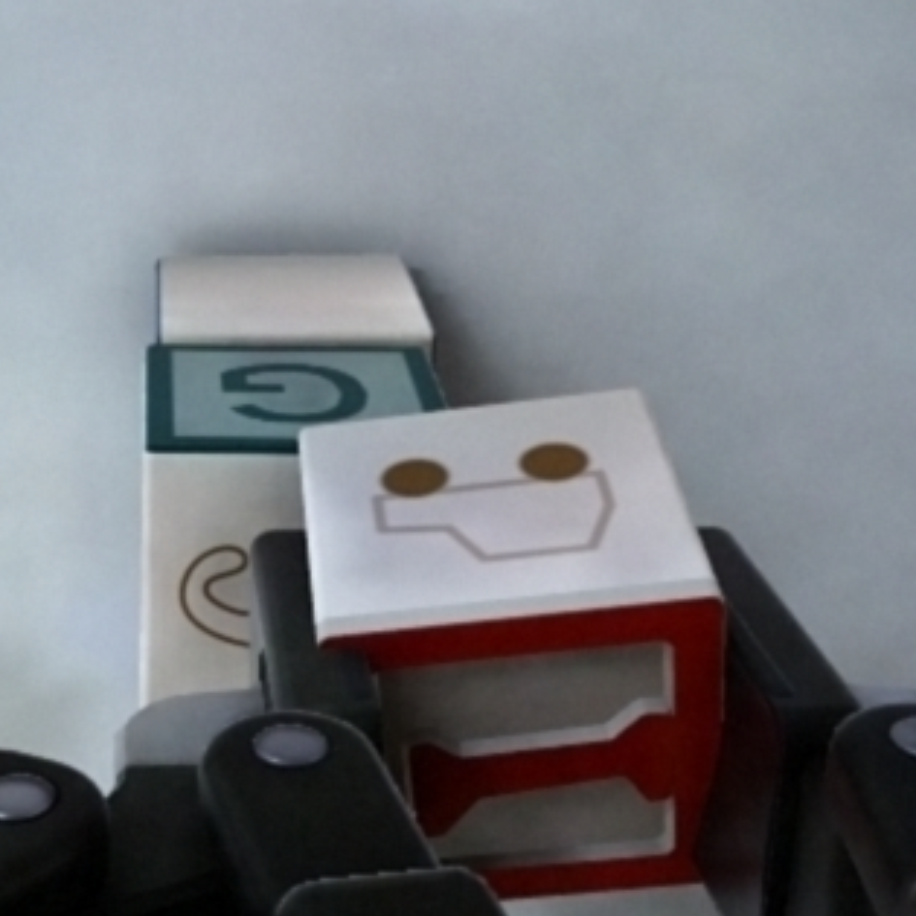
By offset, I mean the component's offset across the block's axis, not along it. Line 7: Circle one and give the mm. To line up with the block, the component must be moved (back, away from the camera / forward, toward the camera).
Back, away from the camera, 3.0 mm
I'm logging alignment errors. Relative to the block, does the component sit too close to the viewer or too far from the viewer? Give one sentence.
It sits too close to the viewer.
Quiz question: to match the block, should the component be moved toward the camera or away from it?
Away from it
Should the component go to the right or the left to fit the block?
It should go to the left.
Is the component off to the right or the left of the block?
It's off to the right.
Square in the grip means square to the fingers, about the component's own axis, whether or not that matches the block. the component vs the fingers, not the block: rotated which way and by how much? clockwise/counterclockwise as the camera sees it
counterclockwise, 9°
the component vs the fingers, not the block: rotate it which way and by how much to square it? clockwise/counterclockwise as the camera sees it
clockwise, 9°
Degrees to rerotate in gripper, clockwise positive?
+9°
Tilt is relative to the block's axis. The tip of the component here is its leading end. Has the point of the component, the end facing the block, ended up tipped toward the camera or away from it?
Toward the camera
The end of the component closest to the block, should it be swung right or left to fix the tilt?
It should be swung left.
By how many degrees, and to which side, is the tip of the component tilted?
4° to the right
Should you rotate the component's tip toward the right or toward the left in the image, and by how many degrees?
Toward the left, 4°
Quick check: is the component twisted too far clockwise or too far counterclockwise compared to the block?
counterclockwise
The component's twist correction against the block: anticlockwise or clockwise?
The twist correction is clockwise.
